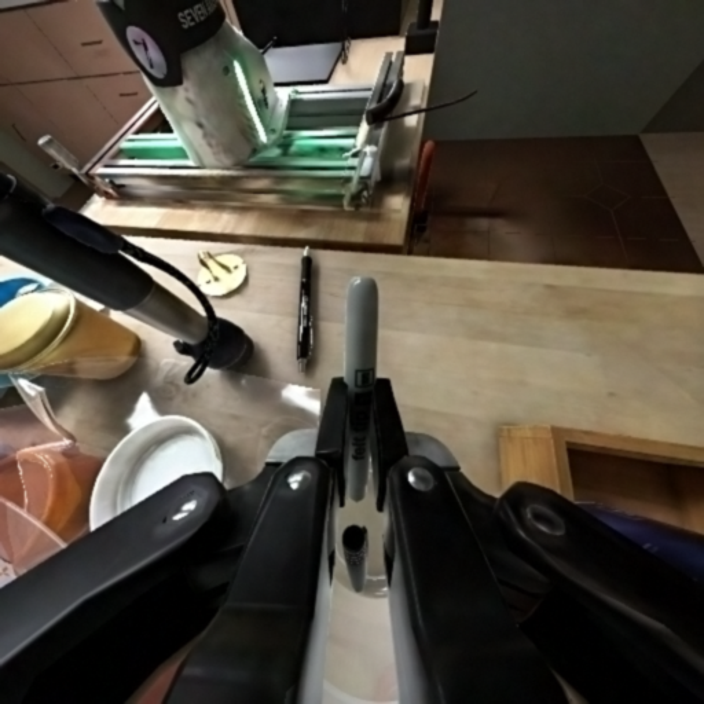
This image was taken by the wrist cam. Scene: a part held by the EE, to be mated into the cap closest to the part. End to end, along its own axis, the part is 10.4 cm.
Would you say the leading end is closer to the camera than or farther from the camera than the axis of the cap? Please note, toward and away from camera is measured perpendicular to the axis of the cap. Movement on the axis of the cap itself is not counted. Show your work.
Leading end at (356, 501), cap at (353, 537)
Gap along the axis ≈ 26.6 mm
Pushed straight in, it lands at (359, 533)
Its miss has a component of 3.3 px farther from the camera
Scale that way ≈ 2.2 px/mm
Offset = 3.3 / 2.2 = 1.5 mm
=> farther
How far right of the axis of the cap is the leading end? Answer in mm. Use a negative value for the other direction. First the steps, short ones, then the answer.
Leading end at (356, 501), cap at (353, 537)
Gap along the axis ≈ 26.6 mm
Pushed straight in, it lands at (359, 533)
Its miss has a component of 6.3 px right
Scale that way ≈ 1.88 px/mm
Offset = 6.3 / 1.88 = 3.4 mm
=> 3.4
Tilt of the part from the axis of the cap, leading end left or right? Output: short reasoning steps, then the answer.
Leading end at (356, 501)
50 mm back along its center line: (358, 419)
If it were straight, that would be at (349, 420)
The difference has a component of 9.6 px right
At about 2.5 px/mm, that's 9.6 / 2.5 = 3.8 mm
Its rear end leans asin(3.8 / 50) = 4° that way, so its leading end points left
=> left
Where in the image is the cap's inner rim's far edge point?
(352, 525)
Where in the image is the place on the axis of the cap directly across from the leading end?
(350, 505)
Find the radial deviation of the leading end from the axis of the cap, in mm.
3.7
